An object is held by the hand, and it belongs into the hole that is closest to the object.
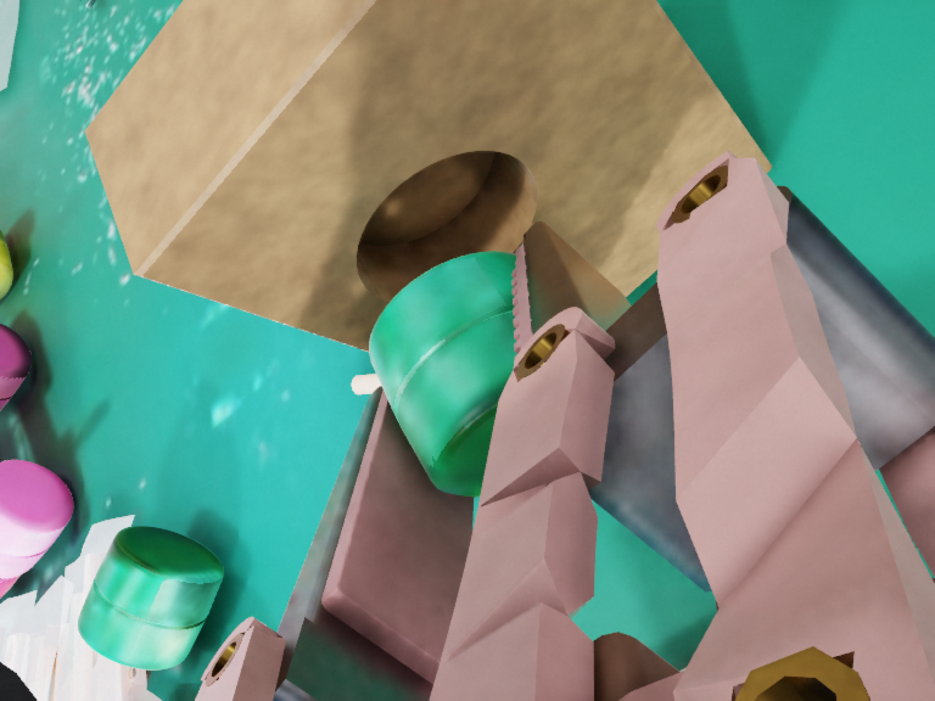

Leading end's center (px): (453, 316)
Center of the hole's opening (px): (449, 233)
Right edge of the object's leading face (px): (534, 267)
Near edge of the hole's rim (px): (414, 172)
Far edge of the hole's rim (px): (478, 283)
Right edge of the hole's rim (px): (534, 179)
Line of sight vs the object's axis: 56°

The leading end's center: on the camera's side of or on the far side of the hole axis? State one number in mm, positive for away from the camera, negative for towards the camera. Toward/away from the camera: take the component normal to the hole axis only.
6.1

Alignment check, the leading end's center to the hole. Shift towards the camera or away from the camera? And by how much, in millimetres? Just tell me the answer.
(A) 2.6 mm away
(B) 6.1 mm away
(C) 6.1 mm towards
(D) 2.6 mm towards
C

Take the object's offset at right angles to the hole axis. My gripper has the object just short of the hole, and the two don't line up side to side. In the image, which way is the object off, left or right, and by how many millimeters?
Left, 6.8 mm

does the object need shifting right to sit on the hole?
yes

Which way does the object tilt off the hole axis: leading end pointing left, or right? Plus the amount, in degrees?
1° right

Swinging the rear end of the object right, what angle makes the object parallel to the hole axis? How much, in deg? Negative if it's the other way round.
1
